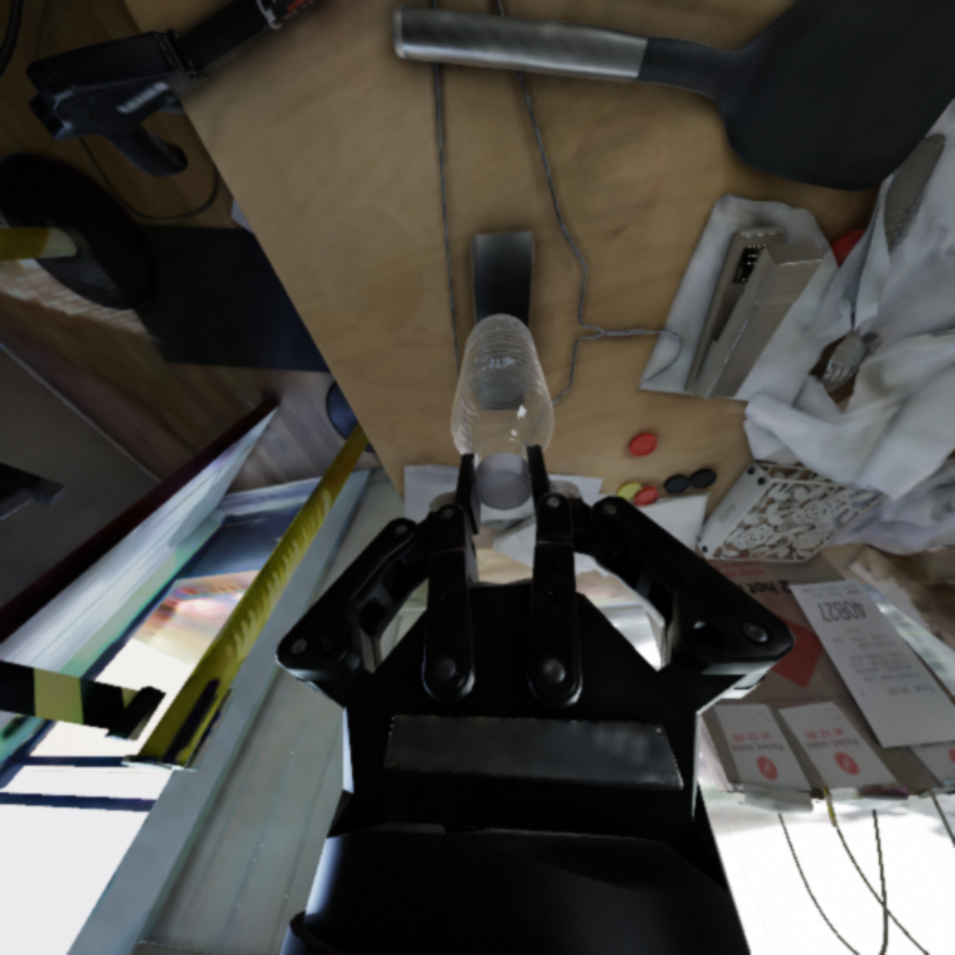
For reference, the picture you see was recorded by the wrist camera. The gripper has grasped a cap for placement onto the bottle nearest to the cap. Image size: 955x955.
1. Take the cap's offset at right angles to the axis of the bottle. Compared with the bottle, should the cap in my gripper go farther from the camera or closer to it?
It should go closer to the camera.
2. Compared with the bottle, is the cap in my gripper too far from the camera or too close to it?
It's too far from the camera.
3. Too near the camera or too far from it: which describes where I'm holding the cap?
Too far from it.
